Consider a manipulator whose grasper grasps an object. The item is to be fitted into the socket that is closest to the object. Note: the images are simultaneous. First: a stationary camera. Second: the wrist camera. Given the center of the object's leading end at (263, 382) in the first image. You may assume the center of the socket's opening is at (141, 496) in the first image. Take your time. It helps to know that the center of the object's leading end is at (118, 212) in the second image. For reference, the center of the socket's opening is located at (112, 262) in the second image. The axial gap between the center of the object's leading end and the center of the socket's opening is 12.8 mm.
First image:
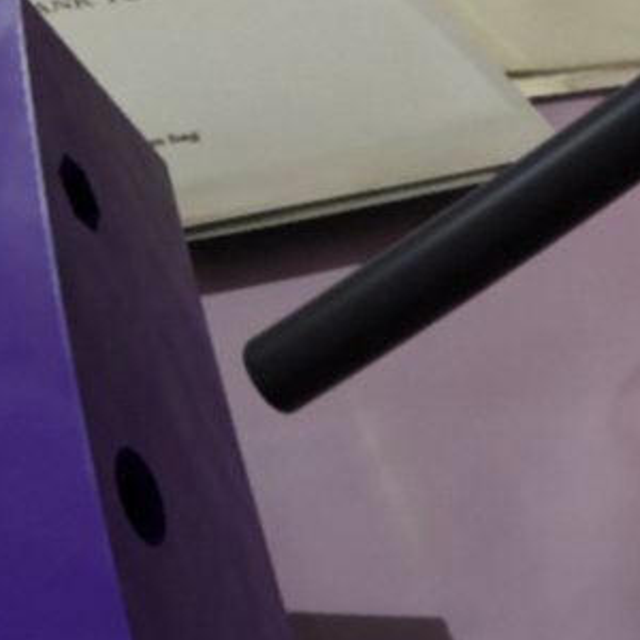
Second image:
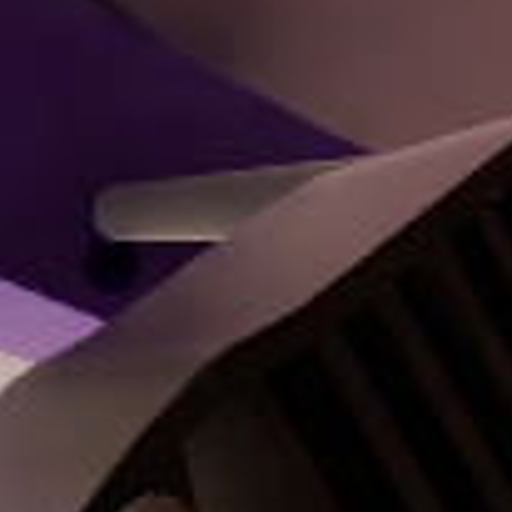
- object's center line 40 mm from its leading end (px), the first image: (628, 136)
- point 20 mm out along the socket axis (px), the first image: (351, 424)
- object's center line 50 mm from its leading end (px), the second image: (251, 205)
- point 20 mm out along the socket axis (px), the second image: (181, 253)
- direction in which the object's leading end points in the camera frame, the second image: [-0.42, 0.14, 0.90]
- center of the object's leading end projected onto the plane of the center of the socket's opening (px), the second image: (76, 220)
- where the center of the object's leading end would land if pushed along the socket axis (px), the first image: (140, 425)

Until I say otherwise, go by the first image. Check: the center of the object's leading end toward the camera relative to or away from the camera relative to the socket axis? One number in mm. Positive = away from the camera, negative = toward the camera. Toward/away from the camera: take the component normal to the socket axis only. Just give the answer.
6

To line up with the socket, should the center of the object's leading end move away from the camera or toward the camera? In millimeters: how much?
toward, 6 mm

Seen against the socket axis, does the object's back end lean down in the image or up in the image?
up

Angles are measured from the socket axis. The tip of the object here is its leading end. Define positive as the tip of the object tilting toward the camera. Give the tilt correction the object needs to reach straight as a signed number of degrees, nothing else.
5.2

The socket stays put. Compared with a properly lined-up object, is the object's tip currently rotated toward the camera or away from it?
The tip is rotated 5.2° away from the camera.
